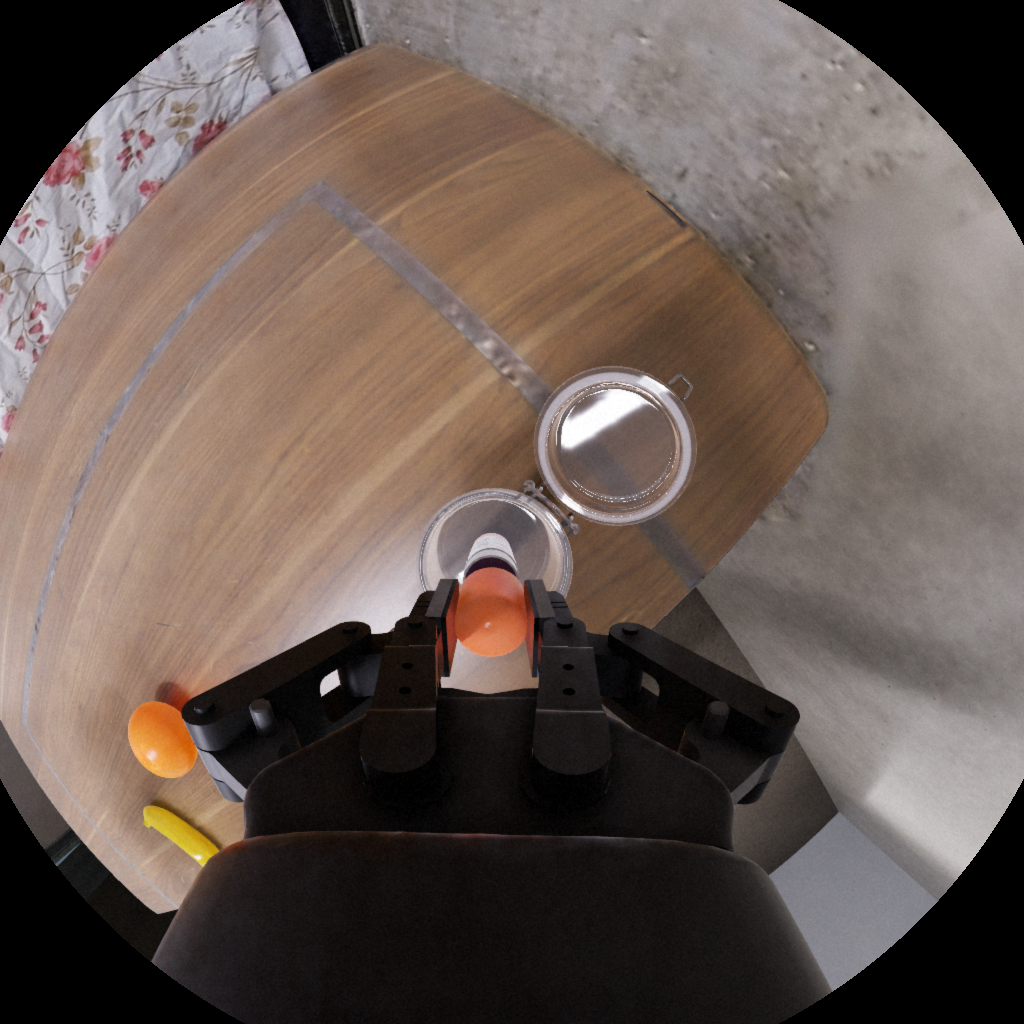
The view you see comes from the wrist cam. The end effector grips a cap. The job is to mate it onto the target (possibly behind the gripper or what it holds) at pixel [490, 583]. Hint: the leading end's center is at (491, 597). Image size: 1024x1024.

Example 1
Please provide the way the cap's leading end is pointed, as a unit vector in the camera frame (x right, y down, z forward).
[-0.04, -0.26, 0.97]
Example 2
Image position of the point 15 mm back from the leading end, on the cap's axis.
(491, 615)
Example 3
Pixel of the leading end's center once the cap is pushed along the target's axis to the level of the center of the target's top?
(491, 592)
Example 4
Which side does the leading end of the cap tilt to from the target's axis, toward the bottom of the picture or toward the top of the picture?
Up
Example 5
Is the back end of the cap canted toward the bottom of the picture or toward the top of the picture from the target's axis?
Down
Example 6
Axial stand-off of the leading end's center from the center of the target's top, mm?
Hard to tell when looking along the axis: roughly 1 to 19 mm. A look from the side would help.
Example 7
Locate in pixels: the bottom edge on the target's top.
(491, 611)
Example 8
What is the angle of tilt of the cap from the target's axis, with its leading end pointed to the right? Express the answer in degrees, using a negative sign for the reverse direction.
0.7
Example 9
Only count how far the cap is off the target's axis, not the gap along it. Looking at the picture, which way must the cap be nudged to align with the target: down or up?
Up
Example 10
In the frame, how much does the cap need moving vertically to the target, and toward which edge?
4 mm, toward the top edge
